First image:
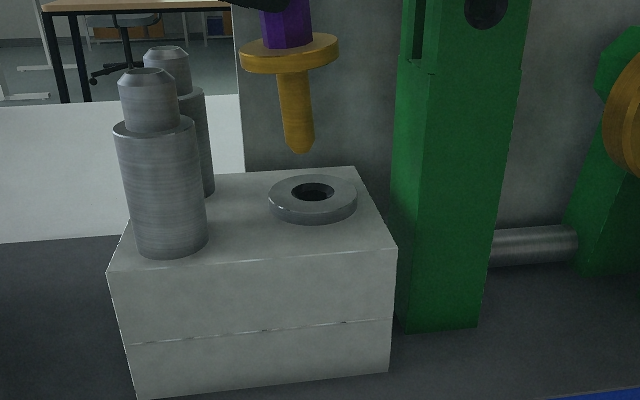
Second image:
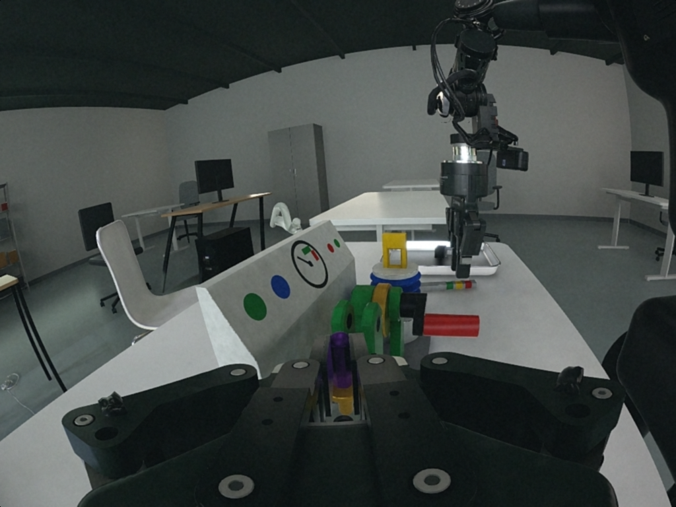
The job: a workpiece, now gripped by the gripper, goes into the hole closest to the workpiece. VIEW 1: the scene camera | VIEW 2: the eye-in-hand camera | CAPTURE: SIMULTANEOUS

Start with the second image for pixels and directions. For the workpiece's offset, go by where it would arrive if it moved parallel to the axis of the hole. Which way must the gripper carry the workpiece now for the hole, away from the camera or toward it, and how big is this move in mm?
Away from the camera, 5 mm.
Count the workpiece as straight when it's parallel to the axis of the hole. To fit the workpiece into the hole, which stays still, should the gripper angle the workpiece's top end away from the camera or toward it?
Angle the top end 6 degrees away from the camera.
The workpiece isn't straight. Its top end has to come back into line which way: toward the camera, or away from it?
away
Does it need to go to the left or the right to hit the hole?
left
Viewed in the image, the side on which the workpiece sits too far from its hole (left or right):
Right
